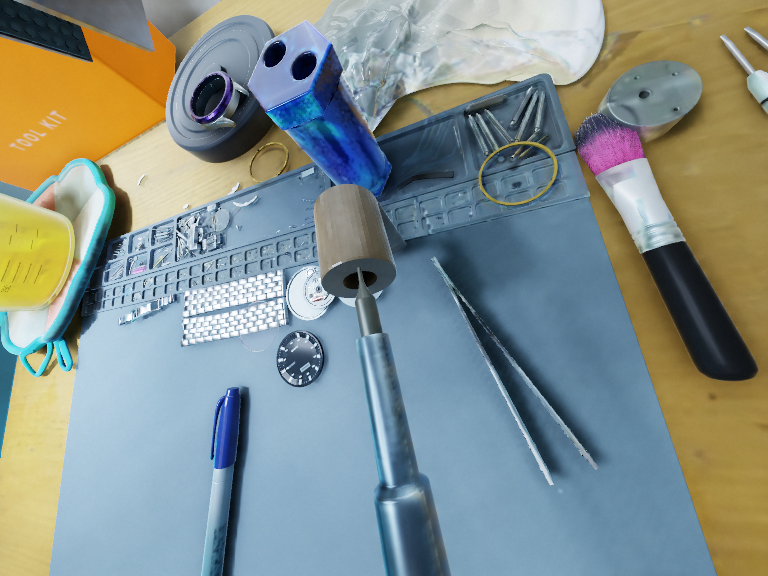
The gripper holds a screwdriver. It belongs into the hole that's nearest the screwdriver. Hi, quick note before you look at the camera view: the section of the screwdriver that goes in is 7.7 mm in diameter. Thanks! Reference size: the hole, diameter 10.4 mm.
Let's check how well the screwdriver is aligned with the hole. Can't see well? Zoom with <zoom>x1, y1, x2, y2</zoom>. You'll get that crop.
<zoom>230, 160, 450, 380</zoom>
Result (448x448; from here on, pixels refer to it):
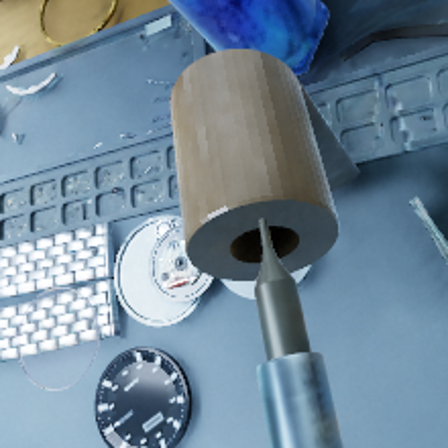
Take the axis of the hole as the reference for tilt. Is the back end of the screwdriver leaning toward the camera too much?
No
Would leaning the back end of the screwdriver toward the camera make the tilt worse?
No
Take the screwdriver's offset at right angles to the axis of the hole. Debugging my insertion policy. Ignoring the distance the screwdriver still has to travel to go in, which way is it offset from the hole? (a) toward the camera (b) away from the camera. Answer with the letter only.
a
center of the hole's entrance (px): (265,245)
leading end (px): (262,219)
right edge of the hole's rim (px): (299,239)
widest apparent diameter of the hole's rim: 71 px
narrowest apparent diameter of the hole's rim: 35 px
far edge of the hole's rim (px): (268,262)
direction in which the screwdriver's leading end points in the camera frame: [-0.21, -0.91, 0.36]
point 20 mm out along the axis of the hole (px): (290,378)
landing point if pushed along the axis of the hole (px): (260,208)
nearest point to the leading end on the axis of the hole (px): (267,255)
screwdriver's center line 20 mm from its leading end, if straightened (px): (292,372)
